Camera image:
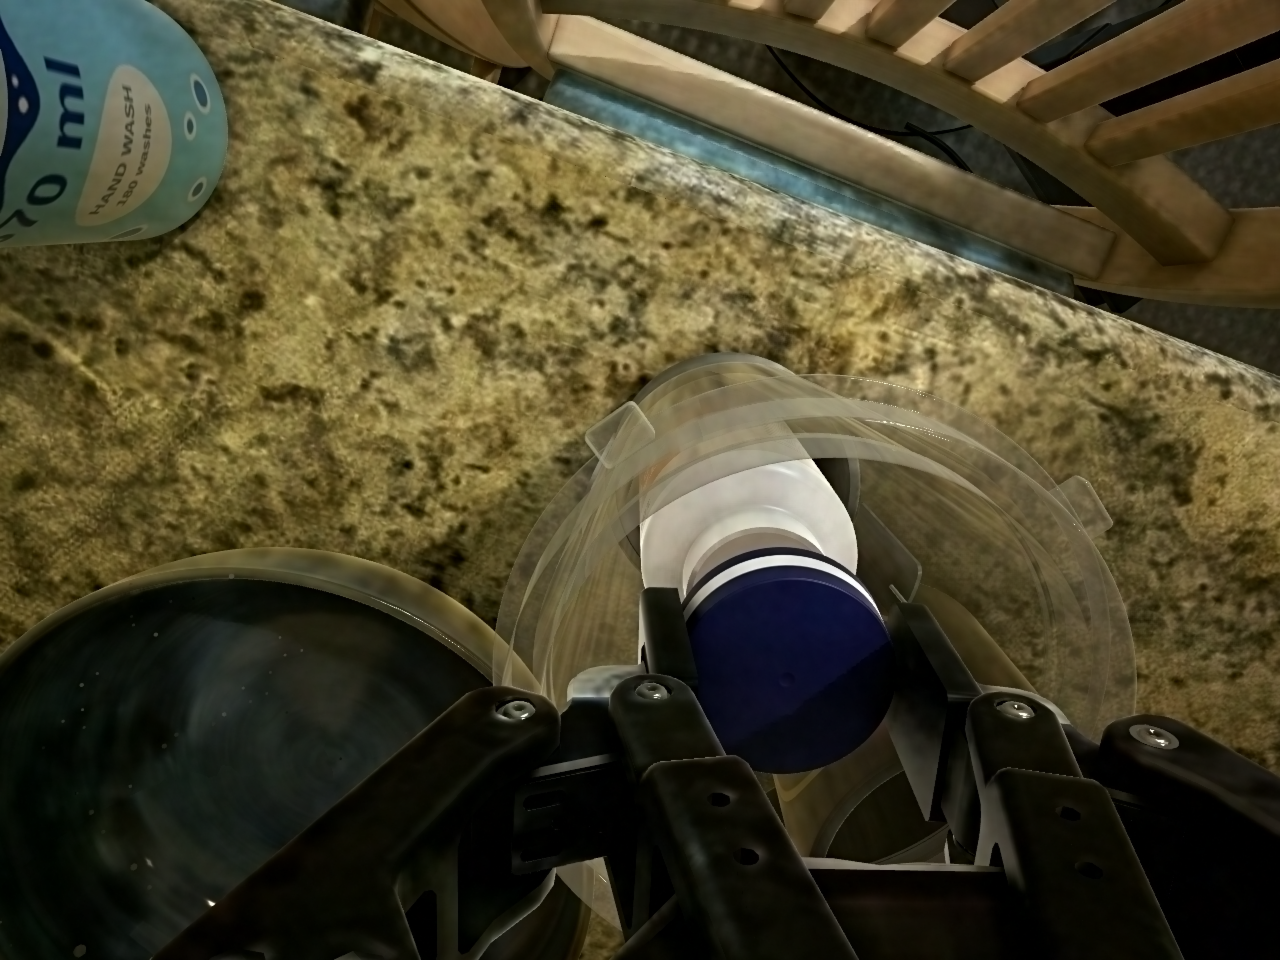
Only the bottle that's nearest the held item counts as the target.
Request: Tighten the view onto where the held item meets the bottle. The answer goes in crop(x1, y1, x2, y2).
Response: crop(610, 480, 1000, 870)
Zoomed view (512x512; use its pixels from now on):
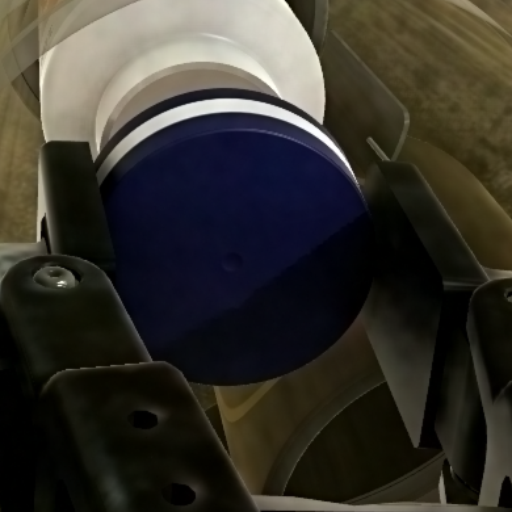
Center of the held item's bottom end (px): [217, 216]
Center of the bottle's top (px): [198, 155]
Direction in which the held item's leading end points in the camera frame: [0.00, -0.29, 0.96]
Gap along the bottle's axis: 17.9 mm
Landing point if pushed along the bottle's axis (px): [201, 164]
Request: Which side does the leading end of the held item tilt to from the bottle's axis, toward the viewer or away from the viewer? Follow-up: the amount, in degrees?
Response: 0°
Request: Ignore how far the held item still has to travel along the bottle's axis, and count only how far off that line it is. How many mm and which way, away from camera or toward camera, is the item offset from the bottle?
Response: 1.7 mm away from the camera.
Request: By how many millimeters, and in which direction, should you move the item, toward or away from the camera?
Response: 1.7 mm toward the camera
